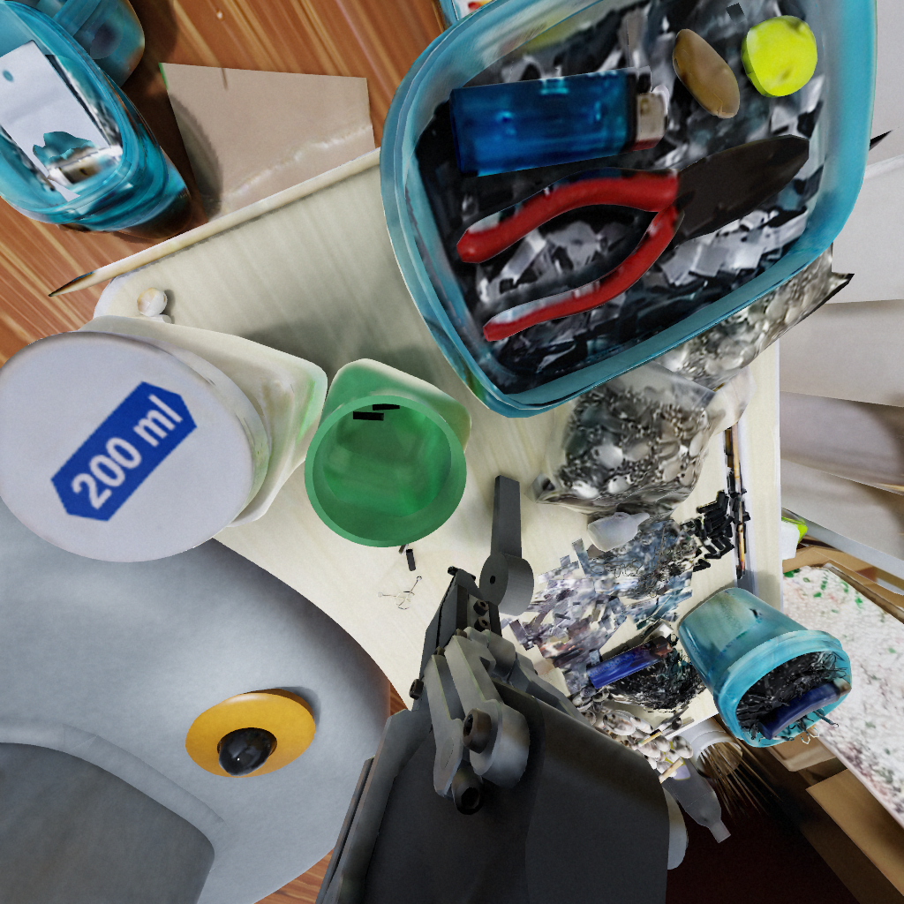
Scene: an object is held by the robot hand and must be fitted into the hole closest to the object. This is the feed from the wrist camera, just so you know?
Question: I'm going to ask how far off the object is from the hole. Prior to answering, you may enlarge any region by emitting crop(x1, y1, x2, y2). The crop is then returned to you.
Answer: crop(430, 540, 530, 640)
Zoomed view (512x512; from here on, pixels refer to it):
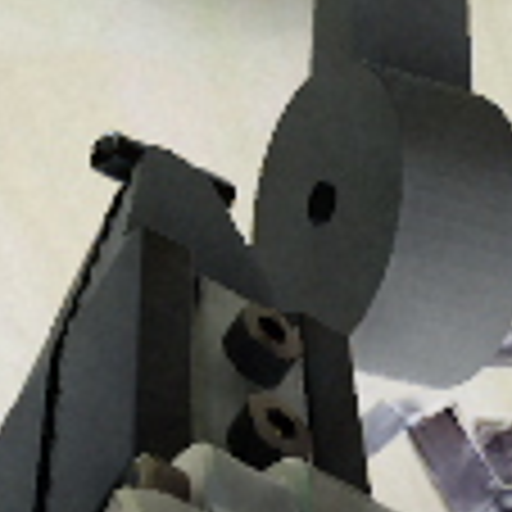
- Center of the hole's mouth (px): (321, 203)
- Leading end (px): (221, 201)
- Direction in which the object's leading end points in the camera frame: [0.83, 0.46, 0.30]
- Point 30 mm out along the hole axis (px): (81, 142)
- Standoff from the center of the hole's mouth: 16.4 mm
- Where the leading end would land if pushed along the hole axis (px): (354, 234)
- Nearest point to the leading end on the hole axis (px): (193, 170)
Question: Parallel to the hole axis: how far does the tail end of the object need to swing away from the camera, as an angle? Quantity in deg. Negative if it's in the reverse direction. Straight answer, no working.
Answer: +3
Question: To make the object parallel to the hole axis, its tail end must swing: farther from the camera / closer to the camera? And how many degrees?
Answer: 3° farther
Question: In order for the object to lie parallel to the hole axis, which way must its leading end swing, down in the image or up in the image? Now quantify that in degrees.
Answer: 7° up
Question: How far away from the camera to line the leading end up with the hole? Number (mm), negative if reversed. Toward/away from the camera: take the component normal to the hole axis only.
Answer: +7.9
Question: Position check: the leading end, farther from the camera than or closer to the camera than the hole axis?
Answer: Closer
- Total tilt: 8°
